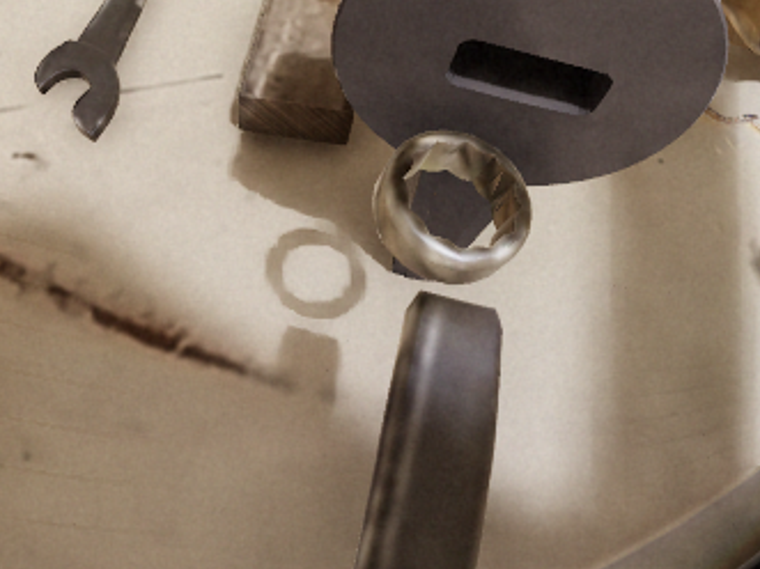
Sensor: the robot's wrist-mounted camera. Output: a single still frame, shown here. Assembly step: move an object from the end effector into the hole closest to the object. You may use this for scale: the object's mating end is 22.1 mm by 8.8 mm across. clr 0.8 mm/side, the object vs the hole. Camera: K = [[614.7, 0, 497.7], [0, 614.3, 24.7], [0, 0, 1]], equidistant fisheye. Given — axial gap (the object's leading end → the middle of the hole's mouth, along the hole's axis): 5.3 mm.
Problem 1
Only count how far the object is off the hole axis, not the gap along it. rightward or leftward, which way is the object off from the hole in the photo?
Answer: leftward
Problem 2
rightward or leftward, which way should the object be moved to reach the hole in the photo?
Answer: rightward
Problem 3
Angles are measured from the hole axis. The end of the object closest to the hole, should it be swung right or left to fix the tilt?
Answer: It should be swung left.
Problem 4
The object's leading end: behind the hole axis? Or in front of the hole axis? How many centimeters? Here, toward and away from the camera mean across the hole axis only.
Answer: behind, 0.94 cm
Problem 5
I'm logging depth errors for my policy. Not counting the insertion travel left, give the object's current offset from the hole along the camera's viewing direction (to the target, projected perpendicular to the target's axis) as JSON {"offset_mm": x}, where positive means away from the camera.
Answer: {"offset_mm": 9.4}
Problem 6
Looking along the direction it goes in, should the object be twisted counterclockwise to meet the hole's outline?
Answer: Yes.
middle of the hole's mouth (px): (530, 80)
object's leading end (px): (464, 144)
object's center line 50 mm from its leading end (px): (400, 483)
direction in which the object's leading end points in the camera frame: [0.12, -0.67, 0.73]
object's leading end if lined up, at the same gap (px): (530, 108)
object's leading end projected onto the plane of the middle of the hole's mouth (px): (466, 117)
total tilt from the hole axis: 5°
